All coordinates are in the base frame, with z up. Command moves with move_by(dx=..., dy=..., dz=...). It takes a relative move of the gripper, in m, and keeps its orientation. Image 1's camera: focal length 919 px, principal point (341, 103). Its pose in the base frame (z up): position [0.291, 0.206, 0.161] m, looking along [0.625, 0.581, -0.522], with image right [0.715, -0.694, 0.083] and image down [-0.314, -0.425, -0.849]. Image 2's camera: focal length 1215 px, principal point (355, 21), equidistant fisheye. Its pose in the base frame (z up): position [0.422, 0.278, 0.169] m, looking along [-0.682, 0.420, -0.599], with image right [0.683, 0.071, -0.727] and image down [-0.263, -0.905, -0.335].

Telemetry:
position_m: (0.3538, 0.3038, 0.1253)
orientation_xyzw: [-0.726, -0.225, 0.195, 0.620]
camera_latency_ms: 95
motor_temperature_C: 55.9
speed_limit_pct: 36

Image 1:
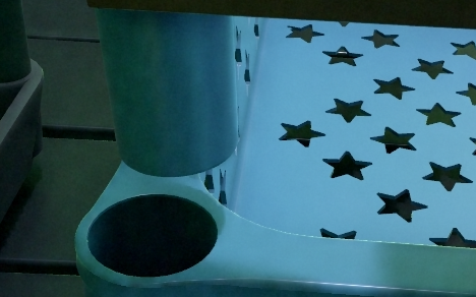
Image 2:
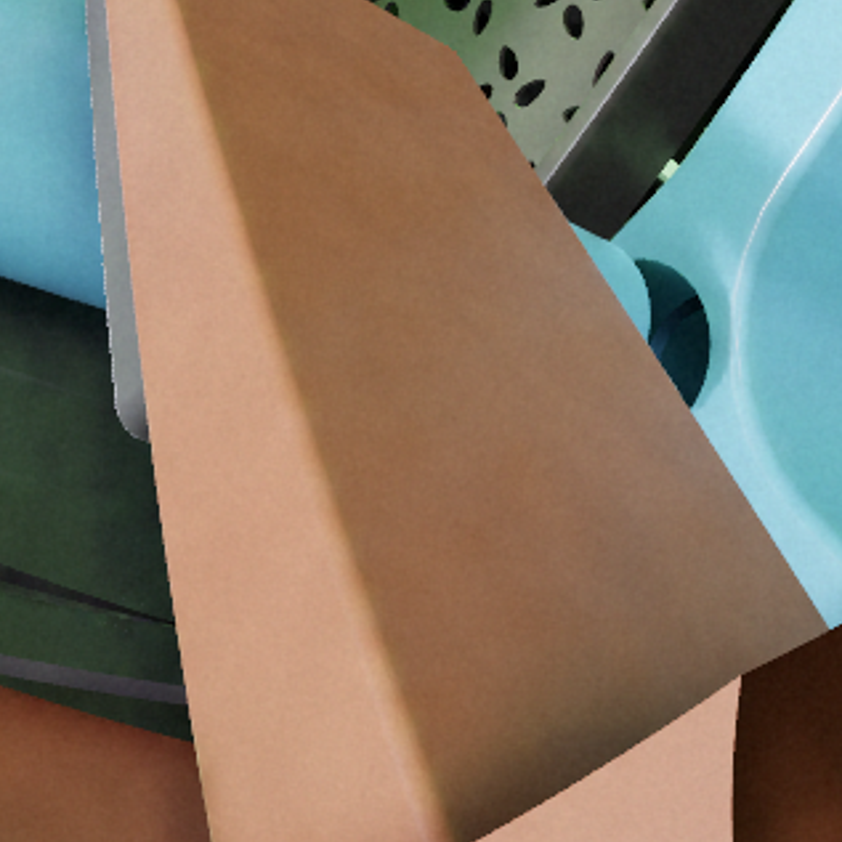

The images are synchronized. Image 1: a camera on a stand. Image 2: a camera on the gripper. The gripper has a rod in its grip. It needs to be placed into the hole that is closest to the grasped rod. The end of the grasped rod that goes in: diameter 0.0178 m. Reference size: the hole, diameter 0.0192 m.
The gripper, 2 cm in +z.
move_by(dx=0.0000, dy=0.0000, dz=0.0200)
